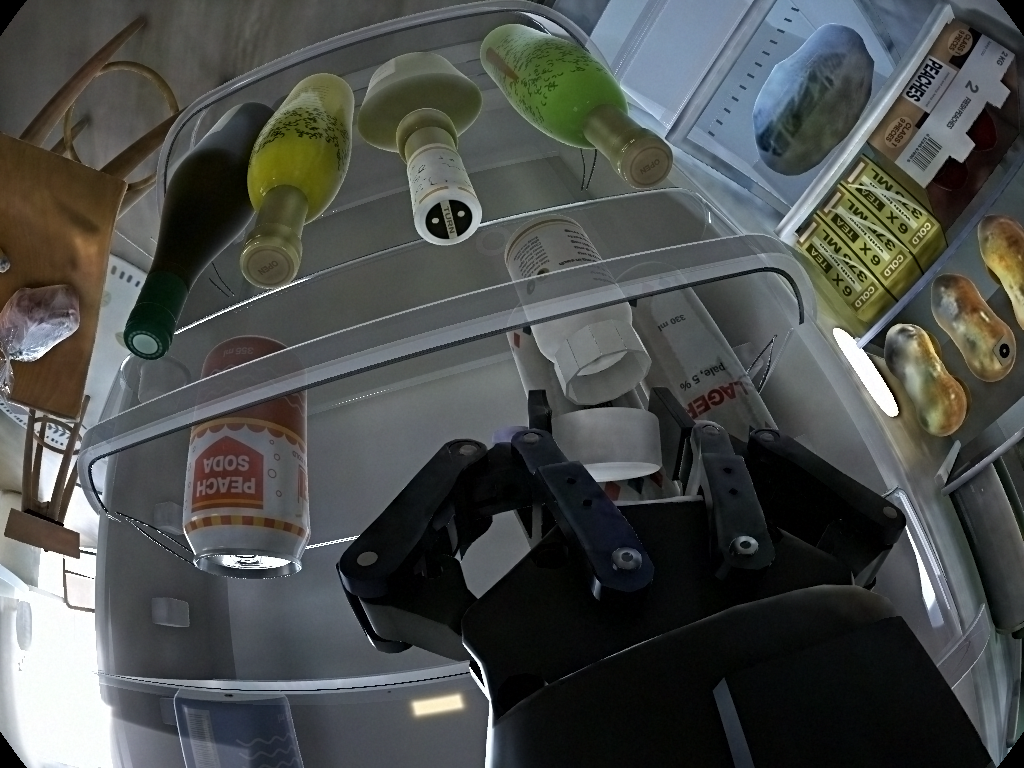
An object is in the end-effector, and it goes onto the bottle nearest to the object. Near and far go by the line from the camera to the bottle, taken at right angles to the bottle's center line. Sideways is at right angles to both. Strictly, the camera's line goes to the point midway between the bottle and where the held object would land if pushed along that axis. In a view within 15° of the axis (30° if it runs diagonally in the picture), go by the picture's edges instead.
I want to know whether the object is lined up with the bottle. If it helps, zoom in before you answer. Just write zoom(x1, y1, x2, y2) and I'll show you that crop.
zoom(480, 310, 720, 550)
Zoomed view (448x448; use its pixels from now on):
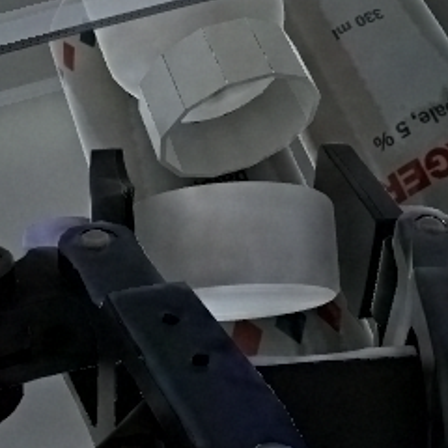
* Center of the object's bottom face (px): (226, 215)
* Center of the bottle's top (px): (241, 129)
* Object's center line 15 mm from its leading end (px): (230, 287)
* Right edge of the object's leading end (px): (333, 203)
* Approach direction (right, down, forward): [-0.25, -0.81, 0.53]
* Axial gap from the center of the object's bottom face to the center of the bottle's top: 17.8 mm
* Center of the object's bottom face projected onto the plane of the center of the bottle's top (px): (197, 144)
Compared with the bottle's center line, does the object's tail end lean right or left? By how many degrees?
Left, 17.1°
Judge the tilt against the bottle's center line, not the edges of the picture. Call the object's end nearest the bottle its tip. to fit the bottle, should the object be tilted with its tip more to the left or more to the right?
left
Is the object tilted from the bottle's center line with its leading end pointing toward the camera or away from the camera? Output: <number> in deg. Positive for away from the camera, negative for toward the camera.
-5.4
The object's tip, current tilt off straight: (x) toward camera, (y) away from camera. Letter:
x
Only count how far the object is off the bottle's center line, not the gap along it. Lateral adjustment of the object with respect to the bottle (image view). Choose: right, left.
Right
